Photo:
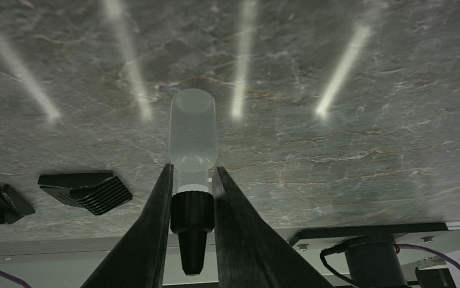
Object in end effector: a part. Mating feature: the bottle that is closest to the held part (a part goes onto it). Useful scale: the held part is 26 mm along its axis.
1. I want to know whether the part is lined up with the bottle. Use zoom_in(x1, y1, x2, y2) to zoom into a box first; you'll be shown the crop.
zoom_in(130, 148, 270, 288)
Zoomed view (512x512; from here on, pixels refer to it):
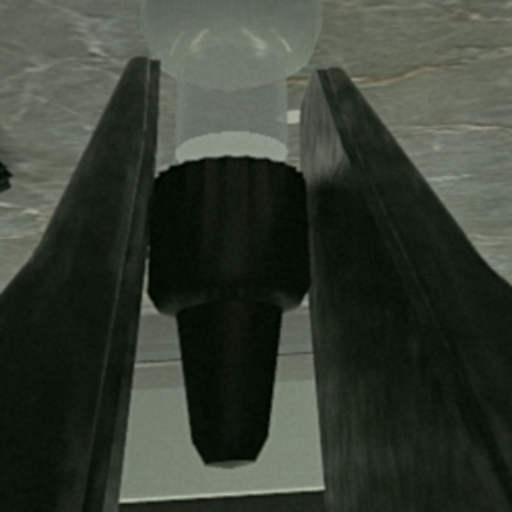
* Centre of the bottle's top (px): [231, 154]
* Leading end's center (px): [229, 182]
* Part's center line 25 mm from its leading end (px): [230, 457]
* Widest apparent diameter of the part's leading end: 155 px
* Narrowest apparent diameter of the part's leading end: 52 px
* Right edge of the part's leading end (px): [306, 180]
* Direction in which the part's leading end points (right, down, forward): [-0.07, -0.87, 0.49]
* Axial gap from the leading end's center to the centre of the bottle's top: 4.3 mm
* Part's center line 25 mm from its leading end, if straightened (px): [227, 457]
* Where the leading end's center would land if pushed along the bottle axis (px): [229, 142]
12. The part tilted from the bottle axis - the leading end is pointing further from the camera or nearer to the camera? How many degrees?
Nearer, 1 degree
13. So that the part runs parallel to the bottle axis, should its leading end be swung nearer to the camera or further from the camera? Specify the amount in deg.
Further, 1 degree
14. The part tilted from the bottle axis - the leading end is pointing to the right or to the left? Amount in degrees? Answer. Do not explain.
0 degrees
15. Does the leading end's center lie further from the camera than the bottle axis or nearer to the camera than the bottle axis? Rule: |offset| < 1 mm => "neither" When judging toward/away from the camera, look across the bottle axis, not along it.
Nearer
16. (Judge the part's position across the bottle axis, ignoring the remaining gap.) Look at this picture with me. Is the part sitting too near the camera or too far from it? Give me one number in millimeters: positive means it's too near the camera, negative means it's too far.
+3.2 mm
